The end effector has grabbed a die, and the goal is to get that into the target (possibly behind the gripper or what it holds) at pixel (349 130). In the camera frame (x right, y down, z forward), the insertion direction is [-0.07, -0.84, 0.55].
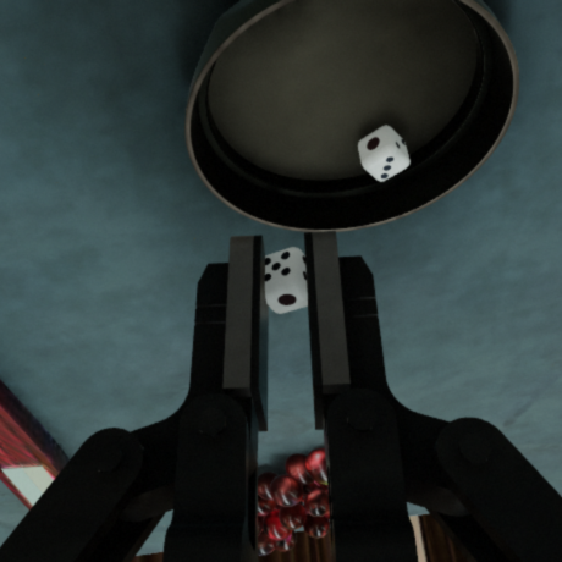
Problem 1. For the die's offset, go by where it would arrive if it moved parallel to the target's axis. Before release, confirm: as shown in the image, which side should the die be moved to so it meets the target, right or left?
Right
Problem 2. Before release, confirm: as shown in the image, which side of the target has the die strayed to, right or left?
Left
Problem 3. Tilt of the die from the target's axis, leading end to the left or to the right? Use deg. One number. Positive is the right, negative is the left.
4
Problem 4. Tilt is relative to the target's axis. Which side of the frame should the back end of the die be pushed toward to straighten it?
Right
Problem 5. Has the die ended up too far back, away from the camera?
Yes
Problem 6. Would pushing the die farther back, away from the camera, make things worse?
Yes
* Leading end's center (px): (286,262)
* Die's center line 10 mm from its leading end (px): (287,296)
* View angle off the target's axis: 45°
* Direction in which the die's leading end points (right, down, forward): [0.02, -0.79, 0.62]
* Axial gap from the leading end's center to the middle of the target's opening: 0.0343 m
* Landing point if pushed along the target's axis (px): (273,155)
